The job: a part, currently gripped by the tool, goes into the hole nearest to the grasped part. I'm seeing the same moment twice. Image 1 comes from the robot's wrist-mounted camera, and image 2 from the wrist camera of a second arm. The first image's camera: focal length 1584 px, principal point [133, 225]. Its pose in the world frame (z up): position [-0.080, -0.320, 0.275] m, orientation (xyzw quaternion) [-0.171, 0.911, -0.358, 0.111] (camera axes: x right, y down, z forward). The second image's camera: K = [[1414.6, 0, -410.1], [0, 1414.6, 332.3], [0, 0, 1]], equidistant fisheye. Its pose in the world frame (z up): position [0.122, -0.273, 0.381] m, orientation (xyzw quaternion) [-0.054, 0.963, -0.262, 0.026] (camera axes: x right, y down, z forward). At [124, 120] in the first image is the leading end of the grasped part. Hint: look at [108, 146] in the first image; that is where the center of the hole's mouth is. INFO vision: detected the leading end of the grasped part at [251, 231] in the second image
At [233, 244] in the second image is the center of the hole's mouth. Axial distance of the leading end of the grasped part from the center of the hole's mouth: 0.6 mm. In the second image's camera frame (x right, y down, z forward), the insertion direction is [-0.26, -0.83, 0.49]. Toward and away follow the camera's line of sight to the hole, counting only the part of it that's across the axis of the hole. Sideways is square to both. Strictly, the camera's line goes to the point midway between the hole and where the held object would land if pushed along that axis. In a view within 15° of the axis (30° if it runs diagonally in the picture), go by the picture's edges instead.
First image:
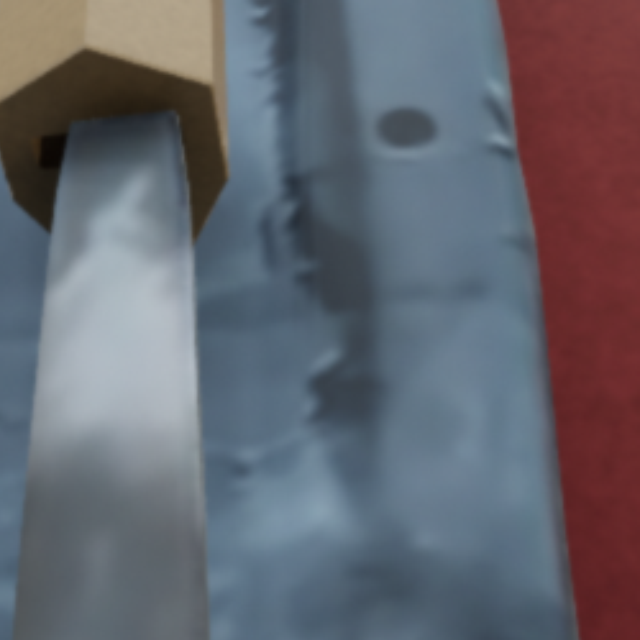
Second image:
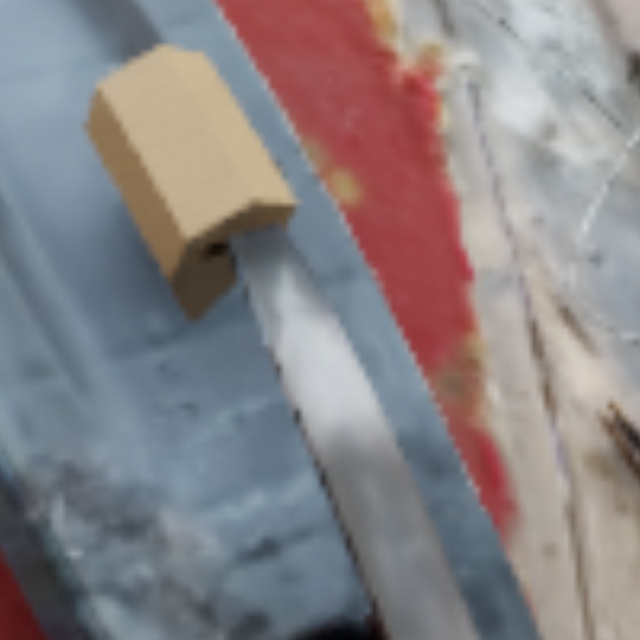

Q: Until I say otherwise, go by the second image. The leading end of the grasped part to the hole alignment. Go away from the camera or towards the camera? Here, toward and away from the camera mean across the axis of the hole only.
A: away
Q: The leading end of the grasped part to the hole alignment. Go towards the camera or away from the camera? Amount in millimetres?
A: away, 2.7 mm
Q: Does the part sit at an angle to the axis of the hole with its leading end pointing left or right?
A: right
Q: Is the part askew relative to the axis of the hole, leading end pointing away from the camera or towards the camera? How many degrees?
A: towards, 4 deg
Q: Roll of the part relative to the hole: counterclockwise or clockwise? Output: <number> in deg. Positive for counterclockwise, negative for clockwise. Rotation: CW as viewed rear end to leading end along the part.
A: 1
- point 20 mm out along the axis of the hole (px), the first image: [103, 250]
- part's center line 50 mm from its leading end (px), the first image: [115, 434]
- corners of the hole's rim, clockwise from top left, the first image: [28, 137], [181, 120], [188, 154], [38, 170]
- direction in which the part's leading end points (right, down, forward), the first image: [0.02, -0.78, 0.62]
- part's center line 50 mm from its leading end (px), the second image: [341, 423]
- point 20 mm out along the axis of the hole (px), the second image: [272, 314]
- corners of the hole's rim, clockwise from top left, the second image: [199, 248], [274, 224], [266, 239], [192, 263]
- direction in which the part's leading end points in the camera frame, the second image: [-0.26, -0.87, 0.41]
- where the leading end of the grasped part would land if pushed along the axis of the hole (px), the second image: [250, 228]
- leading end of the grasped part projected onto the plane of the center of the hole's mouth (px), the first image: [124, 117]
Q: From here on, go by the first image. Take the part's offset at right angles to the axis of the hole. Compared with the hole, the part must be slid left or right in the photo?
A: Left
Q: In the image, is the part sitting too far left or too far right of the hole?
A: Right
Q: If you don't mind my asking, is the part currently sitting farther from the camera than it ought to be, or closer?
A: closer
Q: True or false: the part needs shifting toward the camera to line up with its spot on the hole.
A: False
